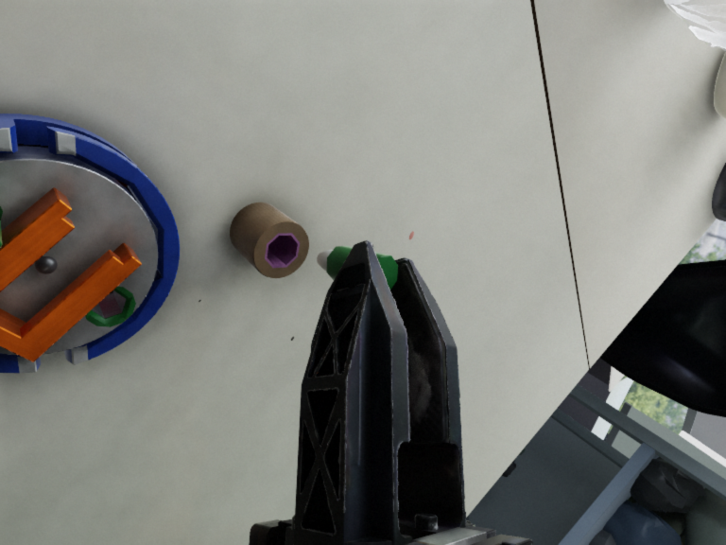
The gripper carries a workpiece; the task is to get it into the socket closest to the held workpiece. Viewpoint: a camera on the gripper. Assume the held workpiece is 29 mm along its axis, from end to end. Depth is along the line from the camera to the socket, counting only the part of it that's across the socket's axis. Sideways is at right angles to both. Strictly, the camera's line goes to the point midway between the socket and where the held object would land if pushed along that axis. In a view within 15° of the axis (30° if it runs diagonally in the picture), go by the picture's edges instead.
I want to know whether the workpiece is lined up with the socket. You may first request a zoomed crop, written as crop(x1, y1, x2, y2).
crop(230, 170, 430, 370)
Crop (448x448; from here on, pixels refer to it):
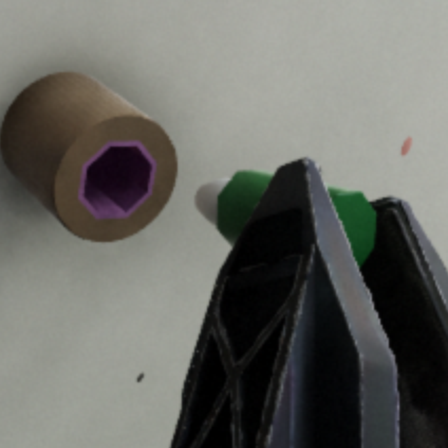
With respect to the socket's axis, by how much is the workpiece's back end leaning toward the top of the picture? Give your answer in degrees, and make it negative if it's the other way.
14
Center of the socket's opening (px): (118, 180)
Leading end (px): (206, 198)
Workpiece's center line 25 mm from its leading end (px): (325, 229)
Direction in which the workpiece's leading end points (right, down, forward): [-0.69, -0.18, 0.70]
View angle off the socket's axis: 37 deg
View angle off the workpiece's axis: 40 deg
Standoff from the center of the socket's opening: 21 mm
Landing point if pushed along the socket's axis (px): (138, 147)
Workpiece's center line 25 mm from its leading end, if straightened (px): (306, 274)
